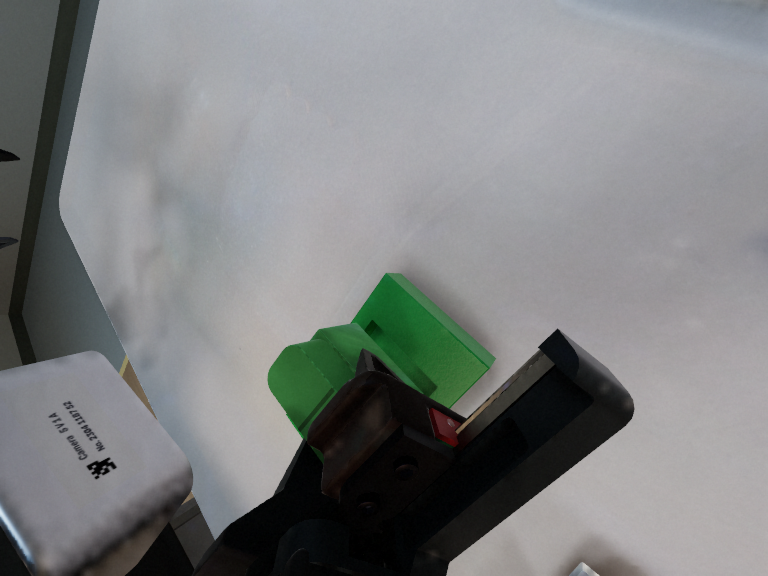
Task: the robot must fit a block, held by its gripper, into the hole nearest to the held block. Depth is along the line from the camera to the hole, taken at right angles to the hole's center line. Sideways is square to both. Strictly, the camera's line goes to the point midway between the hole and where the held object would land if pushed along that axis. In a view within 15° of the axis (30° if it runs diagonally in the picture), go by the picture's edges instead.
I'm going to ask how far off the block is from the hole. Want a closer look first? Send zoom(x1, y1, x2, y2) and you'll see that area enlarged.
zoom(260, 220, 500, 460)
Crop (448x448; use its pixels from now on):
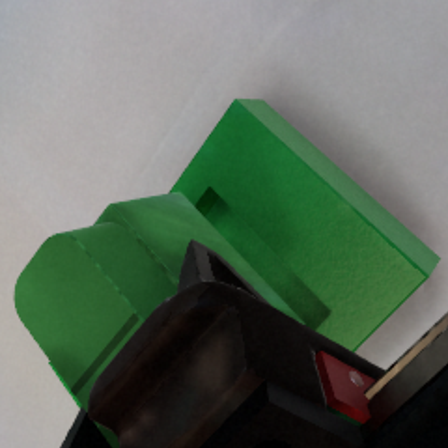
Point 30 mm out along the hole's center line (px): (198, 299)
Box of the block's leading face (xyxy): [128, 190, 315, 399]
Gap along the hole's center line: 2.57 cm
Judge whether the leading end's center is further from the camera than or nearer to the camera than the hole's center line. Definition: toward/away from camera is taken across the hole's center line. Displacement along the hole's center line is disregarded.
Nearer
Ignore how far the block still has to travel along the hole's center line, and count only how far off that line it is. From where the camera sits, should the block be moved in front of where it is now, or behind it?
behind
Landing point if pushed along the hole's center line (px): (250, 270)
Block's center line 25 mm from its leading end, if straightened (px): (168, 316)
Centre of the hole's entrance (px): (242, 275)
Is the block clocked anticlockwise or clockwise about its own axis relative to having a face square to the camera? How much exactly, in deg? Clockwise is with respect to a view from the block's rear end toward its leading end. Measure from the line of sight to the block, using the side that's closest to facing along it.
16° anticlockwise
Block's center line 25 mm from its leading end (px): (175, 313)
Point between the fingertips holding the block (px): (182, 290)
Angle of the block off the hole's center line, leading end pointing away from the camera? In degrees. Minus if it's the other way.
6
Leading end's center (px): (214, 290)
